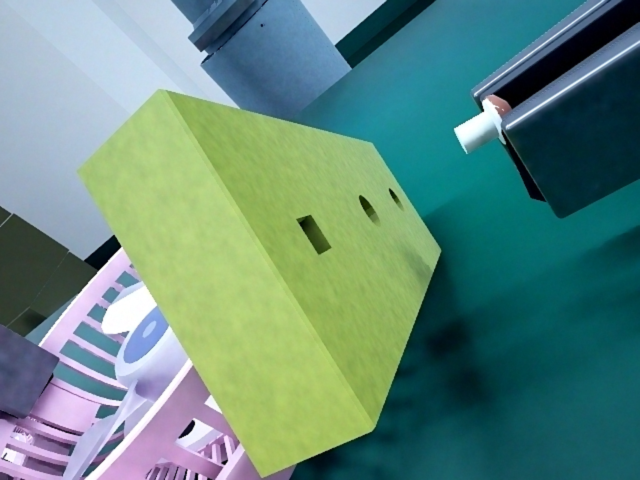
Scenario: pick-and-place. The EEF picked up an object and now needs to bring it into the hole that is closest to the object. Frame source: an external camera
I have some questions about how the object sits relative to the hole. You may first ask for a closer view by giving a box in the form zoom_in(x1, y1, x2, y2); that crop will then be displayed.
zoom_in(270, 10, 520, 260)
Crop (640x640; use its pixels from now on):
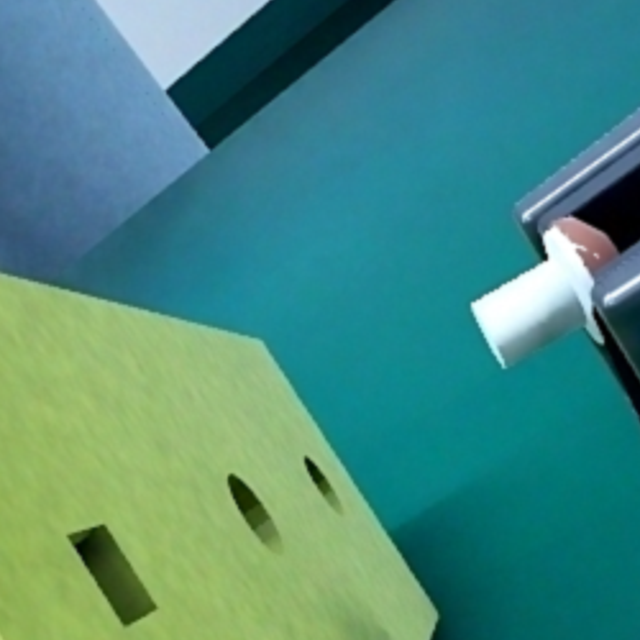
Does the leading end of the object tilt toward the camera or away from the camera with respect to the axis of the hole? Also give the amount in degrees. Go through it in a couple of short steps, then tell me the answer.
If it were straight, the object would be seen about 91° from end-on
It's seen about 94° from end-on
Its back end leans 94 - 91 = 3° away from the camera, so its leading end points toward the camera
Final answer: toward, 3°
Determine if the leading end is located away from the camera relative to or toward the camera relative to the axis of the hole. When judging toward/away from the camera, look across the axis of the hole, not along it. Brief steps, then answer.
Leading end at (488, 336), hole at (256, 514)
Gap along the axis ≈ 28.0 mm
Pushed straight in, it lands at (241, 500)
Its miss has a component of 4.3 px toward the camera
Scale that way ≈ 2.33 px/mm
Offset = 4.3 / 2.33 = 1.8 mm
Final answer: toward
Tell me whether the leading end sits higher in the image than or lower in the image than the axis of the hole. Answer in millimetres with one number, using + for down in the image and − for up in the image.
-2.0
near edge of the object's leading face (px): (490, 334)
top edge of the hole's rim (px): (229, 473)
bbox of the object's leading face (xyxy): [470, 304, 505, 368]
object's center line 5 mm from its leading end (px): (539, 308)
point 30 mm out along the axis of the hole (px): (519, 342)
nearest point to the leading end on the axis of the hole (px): (499, 355)
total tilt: 6°
